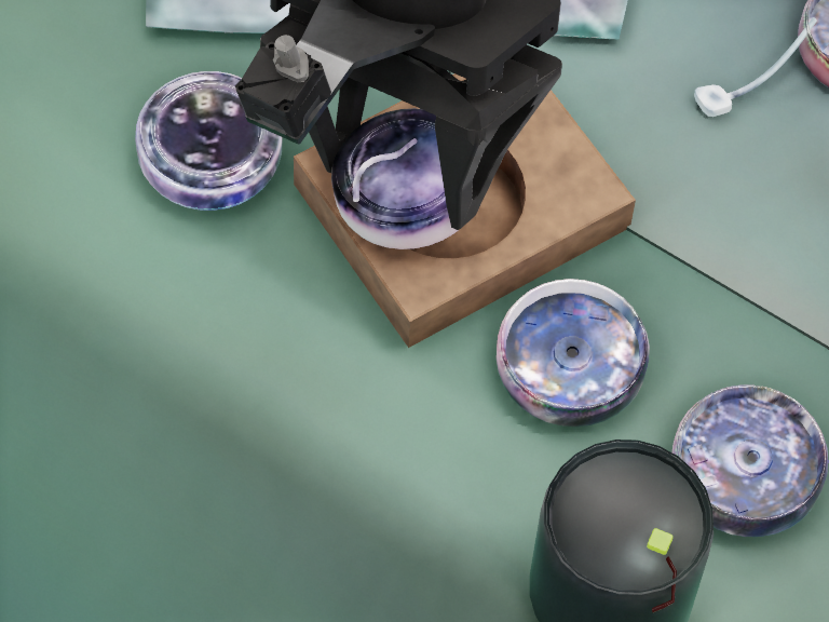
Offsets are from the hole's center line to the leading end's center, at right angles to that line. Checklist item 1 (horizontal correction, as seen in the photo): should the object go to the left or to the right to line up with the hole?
Right

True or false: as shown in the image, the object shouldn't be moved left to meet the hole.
True

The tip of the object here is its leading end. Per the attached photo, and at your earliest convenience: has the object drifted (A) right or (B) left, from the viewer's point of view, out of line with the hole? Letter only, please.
B

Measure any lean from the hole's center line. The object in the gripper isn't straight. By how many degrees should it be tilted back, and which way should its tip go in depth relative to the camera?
5°, tip away from the camera

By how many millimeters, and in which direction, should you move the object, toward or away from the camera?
5.9 mm away from the camera

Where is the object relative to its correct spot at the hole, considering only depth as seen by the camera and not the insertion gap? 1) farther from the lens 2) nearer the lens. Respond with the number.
2

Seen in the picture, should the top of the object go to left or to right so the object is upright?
right

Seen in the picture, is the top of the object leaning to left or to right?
left
